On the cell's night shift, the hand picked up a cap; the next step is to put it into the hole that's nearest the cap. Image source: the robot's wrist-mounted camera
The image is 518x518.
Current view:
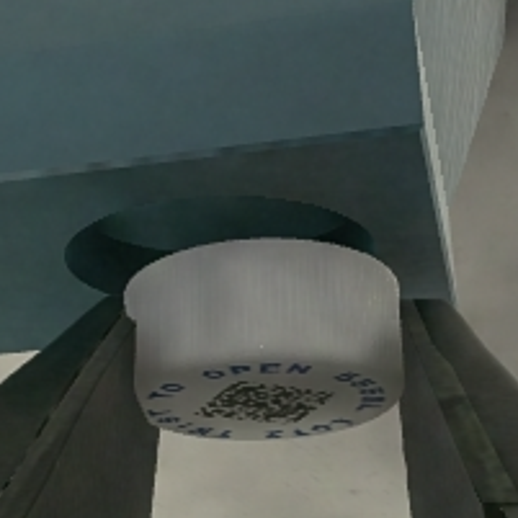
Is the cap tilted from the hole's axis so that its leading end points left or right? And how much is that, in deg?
0°
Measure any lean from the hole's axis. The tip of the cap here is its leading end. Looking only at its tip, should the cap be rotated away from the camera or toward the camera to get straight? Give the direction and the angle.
Toward the camera, 3°
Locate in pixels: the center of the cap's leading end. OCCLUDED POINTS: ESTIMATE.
(261, 295)
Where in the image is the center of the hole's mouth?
(220, 258)
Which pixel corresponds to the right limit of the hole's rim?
(375, 253)
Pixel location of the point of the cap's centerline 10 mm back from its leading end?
(264, 381)
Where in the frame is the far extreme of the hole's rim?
(224, 309)
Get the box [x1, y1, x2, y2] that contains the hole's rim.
[64, 195, 374, 309]
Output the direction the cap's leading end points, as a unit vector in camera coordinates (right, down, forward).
[-0.03, -0.90, 0.44]
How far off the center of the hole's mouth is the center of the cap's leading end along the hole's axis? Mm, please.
4.7 mm
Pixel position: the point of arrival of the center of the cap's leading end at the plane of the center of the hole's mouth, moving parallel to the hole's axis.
(259, 255)
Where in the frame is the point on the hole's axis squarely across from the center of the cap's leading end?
(221, 297)
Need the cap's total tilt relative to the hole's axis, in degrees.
3°
